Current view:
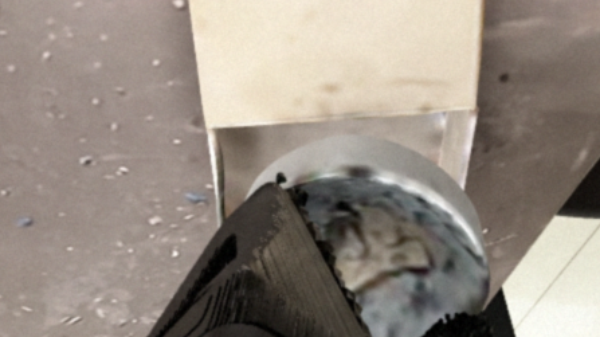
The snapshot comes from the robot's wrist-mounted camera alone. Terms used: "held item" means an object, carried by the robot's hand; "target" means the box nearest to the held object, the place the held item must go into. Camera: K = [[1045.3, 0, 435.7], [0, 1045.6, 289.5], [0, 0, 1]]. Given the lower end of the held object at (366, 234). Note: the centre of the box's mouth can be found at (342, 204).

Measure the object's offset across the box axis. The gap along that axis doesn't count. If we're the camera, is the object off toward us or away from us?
toward us
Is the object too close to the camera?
Yes.
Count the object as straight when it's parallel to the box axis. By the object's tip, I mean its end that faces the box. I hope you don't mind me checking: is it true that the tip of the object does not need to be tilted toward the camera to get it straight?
No
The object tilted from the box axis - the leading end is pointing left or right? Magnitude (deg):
12° right
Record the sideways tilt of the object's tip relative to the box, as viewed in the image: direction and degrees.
Right, 12°
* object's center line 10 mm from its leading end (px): (362, 269)
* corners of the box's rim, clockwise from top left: (213, 126), (470, 109), (445, 266), (231, 286)
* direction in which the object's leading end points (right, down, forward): [0.04, -0.71, 0.71]
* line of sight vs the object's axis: 42°
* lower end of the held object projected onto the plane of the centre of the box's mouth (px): (355, 175)
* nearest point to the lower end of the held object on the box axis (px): (352, 263)
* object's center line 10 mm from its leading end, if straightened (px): (374, 275)
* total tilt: 16°
